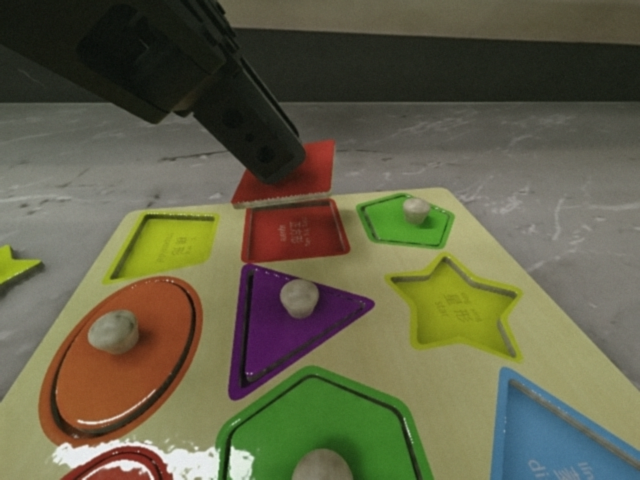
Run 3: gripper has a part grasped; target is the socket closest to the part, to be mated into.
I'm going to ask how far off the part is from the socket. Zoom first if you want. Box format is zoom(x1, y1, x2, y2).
zoom(200, 120, 400, 320)
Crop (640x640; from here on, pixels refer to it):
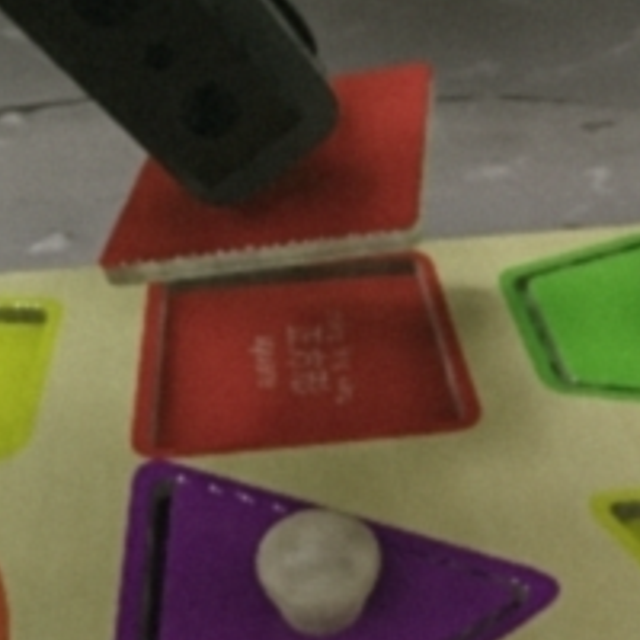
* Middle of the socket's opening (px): (300, 339)
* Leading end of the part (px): (283, 177)
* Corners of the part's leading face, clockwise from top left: (178, 122), (435, 81), (422, 251), (105, 289)
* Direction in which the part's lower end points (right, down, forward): [0.21, 0.70, 0.69]
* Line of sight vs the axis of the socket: 54°
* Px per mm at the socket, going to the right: 6.5
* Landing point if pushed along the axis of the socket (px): (295, 331)
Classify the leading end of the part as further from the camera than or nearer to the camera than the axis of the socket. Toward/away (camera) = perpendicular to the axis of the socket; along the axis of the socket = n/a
Further
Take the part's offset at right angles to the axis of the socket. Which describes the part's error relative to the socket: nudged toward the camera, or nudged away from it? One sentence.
It's nudged away from the camera.
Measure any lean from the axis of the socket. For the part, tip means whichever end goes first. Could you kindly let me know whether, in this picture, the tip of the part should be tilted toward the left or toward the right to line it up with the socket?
The tip should be tilted toward the left.
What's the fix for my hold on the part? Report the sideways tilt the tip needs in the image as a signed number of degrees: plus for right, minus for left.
-12°
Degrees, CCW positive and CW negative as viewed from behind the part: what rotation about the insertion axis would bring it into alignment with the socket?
13°
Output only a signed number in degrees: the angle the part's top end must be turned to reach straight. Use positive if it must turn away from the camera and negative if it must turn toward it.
4
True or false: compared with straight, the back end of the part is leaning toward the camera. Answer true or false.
true
